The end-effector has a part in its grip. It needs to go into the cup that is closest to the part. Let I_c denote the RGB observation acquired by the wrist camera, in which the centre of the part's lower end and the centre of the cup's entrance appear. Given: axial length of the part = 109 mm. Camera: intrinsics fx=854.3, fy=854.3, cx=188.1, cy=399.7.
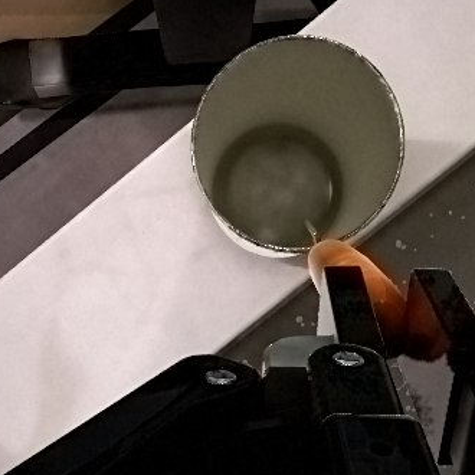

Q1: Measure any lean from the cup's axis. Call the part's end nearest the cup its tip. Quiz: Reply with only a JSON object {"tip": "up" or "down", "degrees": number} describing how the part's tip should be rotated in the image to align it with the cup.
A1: {"tip": "down", "degrees": 14}
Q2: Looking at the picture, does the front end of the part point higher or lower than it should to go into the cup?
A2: higher
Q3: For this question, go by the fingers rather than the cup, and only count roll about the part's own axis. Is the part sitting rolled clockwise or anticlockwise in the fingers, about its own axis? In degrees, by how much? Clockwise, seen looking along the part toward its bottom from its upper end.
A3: Anticlockwise, 28°
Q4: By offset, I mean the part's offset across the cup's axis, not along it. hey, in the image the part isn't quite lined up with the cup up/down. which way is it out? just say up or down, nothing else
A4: down
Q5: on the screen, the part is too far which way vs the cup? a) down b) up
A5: a
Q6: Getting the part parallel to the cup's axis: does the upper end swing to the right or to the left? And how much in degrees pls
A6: Left, 1°
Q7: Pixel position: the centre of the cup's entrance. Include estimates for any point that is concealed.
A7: [297, 144]
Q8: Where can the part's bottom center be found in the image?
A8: [316, 242]
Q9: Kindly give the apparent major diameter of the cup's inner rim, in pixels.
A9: 210 px
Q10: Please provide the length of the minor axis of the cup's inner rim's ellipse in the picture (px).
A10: 203 px
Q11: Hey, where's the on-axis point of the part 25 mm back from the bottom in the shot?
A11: [327, 256]
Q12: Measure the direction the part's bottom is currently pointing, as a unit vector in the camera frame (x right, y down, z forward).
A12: [0.02, -0.33, 0.94]
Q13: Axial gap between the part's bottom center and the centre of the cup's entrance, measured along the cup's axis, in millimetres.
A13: Hard to tell when looking along the axis: about 0 to 28 mm. A look from the side would help.
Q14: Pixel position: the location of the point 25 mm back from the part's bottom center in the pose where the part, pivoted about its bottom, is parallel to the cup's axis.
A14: [326, 234]
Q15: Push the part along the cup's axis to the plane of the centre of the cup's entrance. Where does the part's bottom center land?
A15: [315, 243]
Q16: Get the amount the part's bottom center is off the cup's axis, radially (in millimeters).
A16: 30.8 mm
